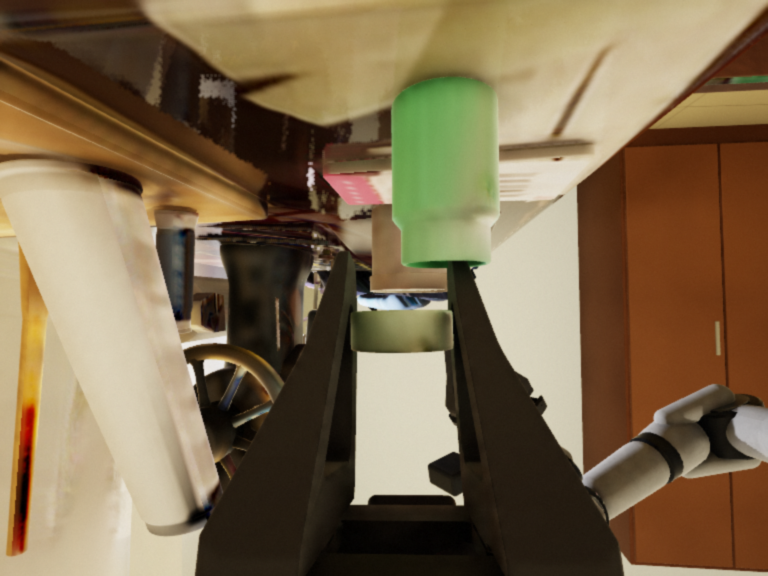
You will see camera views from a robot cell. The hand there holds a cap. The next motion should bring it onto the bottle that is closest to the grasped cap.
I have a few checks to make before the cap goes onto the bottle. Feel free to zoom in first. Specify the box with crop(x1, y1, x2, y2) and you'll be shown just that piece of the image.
crop(260, 160, 570, 470)
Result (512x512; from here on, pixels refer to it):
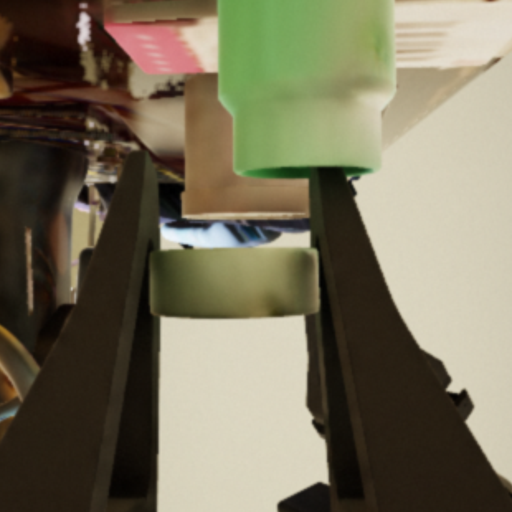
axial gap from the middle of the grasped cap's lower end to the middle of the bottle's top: 13.1 mm
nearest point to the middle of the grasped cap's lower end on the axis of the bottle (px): (307, 249)
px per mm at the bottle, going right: 5.9
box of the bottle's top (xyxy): [233, 165, 381, 179]
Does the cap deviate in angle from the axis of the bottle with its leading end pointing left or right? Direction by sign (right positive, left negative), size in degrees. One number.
-1
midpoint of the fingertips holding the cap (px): (231, 157)
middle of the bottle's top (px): (306, 173)
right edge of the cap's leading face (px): (317, 247)
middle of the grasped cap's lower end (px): (233, 249)
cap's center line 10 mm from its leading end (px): (234, 306)
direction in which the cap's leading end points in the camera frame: [-0.02, -1.00, 0.08]
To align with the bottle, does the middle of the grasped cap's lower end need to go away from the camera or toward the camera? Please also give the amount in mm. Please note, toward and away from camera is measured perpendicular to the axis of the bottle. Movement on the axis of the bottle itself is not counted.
Unclear from this view: somewhere between 7.0 mm toward and 4.0 mm away. I'd look again from closer, or from another side.
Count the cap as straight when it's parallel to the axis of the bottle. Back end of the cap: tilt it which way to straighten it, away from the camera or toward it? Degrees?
Away from the camera, 2°
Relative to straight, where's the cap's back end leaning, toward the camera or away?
It's leaning toward the camera.
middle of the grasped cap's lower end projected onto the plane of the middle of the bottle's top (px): (232, 175)
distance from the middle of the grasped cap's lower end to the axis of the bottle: 13.1 mm
